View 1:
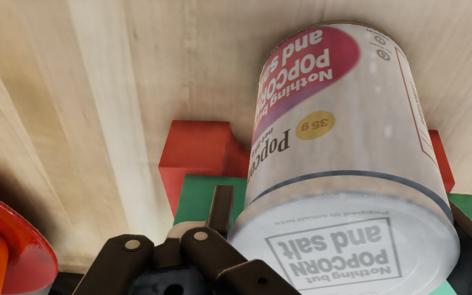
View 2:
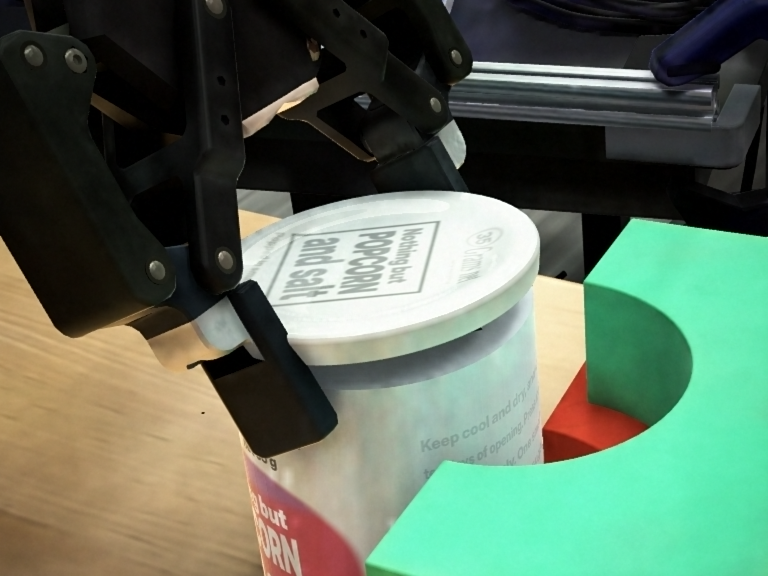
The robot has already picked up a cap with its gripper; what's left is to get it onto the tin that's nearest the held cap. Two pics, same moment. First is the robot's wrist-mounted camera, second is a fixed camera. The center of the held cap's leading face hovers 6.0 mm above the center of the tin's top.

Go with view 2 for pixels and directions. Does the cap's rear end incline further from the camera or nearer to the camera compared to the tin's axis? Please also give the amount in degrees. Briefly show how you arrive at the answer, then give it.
If it were straight, the cap would be seen about 60° from end-on
It's seen about 66° from end-on
Its rear end leans 66 - 60 = 6° further from the camera, so its leading end points nearer to the camera
=> further, 6°
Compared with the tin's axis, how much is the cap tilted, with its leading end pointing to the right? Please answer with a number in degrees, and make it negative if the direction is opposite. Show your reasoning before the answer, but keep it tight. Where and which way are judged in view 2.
Leading end at (372, 285)
10 mm back along its center line: (365, 246)
If it were straight, that would be at (368, 247)
The difference has a component of 2.7 px to the left
At about 4.36 px/mm, that's 2.7 / 4.36 = 0.6 mm
Its rear end leans asin(0.6 / 10) = 3° that way, so its leading end points to the right
=> +3
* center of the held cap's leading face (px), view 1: (334, 249)
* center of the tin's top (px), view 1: (342, 233)
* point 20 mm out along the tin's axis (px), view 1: (346, 286)
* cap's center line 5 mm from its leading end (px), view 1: (336, 261)
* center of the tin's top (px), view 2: (375, 300)
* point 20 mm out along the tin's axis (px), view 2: (366, 225)
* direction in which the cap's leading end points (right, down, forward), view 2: [0.17, 0.90, 0.41]
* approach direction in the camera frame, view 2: [0.10, 0.86, 0.50]
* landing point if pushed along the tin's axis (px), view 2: (375, 307)
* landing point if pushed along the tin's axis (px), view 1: (333, 234)
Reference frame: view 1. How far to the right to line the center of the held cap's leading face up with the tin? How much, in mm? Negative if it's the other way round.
+3.1
